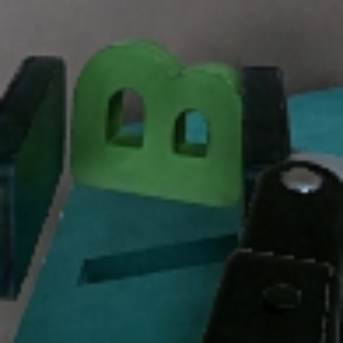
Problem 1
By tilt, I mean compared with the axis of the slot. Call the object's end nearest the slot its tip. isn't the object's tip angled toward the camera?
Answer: yes

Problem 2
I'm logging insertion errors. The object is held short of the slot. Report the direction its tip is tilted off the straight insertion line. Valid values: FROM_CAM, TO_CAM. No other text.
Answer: TO_CAM

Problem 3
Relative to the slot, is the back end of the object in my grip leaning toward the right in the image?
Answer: Yes

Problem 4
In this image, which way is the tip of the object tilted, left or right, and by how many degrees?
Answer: Left, 15 degrees

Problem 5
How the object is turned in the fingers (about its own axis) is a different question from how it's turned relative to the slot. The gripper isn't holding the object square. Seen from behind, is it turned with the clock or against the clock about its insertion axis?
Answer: It's turned with the clock.

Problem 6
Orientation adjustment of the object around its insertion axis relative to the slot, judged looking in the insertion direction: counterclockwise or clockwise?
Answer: counterclockwise

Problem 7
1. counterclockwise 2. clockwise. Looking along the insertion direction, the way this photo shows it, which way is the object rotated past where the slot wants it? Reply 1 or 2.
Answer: 2

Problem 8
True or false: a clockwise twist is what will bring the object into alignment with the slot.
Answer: False
